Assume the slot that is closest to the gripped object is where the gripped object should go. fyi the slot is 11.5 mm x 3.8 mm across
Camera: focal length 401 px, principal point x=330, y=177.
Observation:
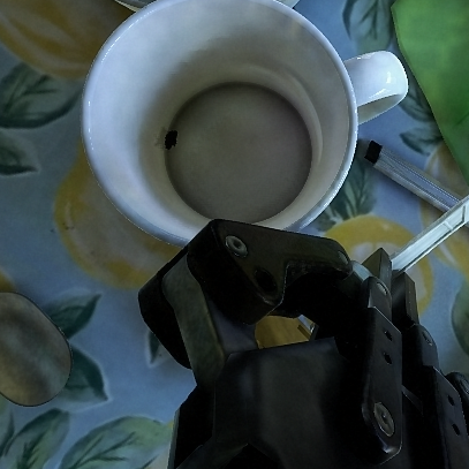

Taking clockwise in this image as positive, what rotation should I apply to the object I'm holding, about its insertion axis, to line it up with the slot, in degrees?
+25°
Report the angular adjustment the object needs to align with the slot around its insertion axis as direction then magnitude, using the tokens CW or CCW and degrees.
CW 25
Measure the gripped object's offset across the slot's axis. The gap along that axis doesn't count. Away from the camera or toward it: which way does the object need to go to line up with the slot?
toward
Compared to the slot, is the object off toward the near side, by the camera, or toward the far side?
Toward the far side, 1.8 mm.
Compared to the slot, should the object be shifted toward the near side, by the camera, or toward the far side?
Toward the near side, 1.8 mm.
